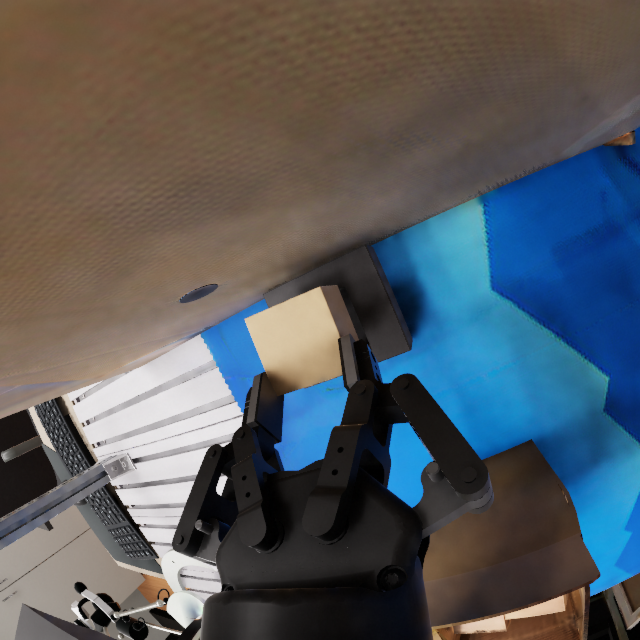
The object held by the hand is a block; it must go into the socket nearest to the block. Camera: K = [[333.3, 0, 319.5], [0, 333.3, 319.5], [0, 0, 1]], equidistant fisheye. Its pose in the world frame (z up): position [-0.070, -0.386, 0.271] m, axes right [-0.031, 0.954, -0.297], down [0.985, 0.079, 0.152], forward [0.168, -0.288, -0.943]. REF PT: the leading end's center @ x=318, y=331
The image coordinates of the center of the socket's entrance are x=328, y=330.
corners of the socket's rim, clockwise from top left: x=286, y=312, x=344, y=286, x=372, y=350, x=312, y=372
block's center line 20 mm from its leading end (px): x=310, y=335
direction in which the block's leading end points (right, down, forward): [0.23, -0.12, 0.97]
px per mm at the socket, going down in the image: 1.3
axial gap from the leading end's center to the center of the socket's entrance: 19.0 mm
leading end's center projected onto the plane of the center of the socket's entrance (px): x=325, y=326
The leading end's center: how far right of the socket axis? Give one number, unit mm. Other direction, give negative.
-1.7
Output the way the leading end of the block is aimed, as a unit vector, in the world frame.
[0.04, -0.06, -1.00]
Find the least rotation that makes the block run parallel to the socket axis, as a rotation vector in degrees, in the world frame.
[4, 2, 0]
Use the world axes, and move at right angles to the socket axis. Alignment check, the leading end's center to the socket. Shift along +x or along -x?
+x
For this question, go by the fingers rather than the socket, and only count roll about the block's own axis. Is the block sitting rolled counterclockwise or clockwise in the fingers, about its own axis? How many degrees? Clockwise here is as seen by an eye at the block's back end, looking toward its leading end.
4° clockwise
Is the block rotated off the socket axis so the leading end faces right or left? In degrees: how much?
4° left
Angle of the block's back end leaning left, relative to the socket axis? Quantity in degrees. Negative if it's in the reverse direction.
-4
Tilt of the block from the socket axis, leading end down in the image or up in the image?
down
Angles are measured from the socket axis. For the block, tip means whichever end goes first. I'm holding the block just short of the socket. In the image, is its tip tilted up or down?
Down
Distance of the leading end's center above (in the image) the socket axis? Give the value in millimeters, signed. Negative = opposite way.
3.3
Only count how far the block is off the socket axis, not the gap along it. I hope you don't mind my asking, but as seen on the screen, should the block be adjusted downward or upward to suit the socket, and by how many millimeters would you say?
Downward, 3.3 mm
